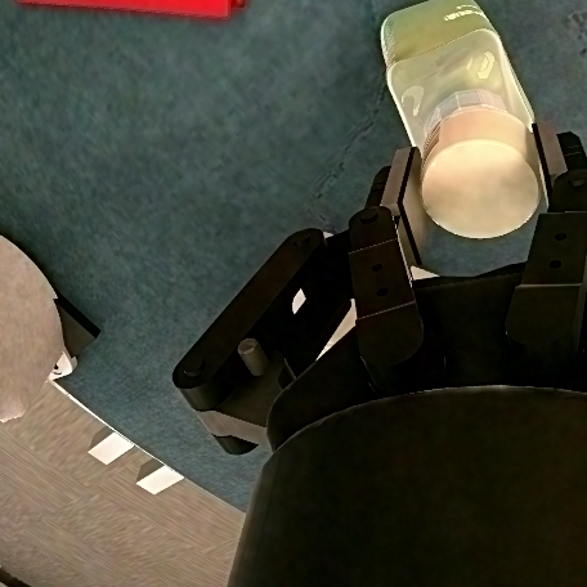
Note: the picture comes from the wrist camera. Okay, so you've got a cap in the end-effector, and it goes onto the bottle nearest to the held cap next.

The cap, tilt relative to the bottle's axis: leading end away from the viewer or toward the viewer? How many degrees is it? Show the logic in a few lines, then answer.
Leading end at (480, 158)
20 mm back along its center line: (480, 193)
If it were straight, that would be at (488, 186)
The difference has a component of 4.7 px away from the viewer
At about 2.86 px/mm, that's 4.7 / 2.86 = 1.6 mm
Its rear end leans asin(1.6 / 20) = 5° that way, so its leading end points toward the viewer
=> Toward, 5 degrees

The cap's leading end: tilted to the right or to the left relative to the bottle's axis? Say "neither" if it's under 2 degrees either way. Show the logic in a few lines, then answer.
Leading end at (480, 158)
20 mm back along its center line: (480, 193)
If it were straight, that would be at (488, 186)
The difference has a component of 10.0 px to the left
At about 3.29 px/mm, that's 10.0 / 3.29 = 3.0 mm
Its rear end leans asin(3.0 / 20) = 9° that way, so its leading end points to the right
=> Right
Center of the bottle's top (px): (477, 149)
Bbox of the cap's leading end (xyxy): [423, 107, 538, 205]
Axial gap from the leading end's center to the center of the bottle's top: 7.0 mm
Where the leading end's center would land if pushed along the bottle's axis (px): (478, 149)
